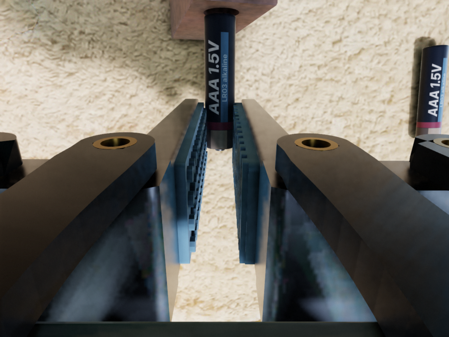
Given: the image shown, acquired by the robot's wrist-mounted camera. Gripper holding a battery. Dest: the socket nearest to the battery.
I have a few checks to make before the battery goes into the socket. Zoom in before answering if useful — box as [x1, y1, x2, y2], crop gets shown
[160, 0, 300, 140]
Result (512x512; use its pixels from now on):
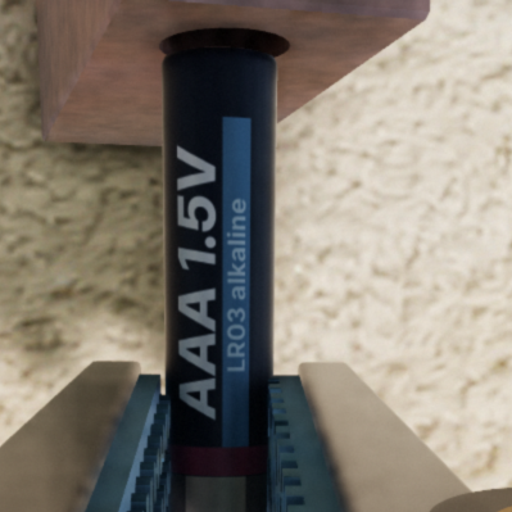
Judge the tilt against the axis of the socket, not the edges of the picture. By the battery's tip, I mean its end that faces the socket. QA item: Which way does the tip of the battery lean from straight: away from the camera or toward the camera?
The tip leans 3° toward the camera.
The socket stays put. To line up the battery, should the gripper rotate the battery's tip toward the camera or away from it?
Rotate the tip 3° away from the camera.
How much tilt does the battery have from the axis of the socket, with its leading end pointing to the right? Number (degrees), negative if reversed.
1
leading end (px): (219, 55)
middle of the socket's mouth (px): (224, 46)
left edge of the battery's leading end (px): (161, 55)
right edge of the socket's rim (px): (290, 46)
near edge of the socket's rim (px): (224, 27)
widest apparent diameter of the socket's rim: 131 px
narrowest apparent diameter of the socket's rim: 36 px
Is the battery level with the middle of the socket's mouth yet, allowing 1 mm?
yes
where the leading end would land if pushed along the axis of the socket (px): (219, 46)
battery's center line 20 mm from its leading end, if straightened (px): (222, 290)
